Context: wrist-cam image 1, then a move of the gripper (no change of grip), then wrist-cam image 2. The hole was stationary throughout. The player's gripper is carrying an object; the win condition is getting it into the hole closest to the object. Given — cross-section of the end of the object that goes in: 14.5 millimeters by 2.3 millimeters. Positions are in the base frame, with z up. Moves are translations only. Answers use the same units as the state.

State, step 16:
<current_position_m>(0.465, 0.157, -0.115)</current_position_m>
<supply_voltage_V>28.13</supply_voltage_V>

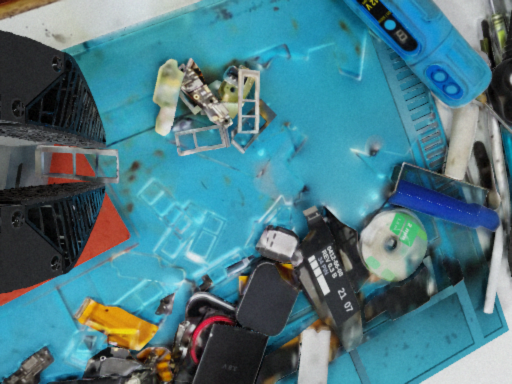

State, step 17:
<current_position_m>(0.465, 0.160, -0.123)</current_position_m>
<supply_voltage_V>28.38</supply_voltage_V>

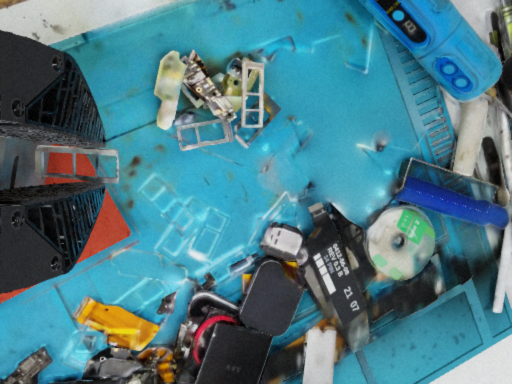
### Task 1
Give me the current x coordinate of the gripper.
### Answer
0.465 m

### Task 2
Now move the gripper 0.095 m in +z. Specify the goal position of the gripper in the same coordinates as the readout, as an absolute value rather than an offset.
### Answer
(0.465, 0.160, -0.028)

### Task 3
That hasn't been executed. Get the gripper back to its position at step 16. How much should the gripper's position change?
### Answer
(0.000, -0.003, 0.008)
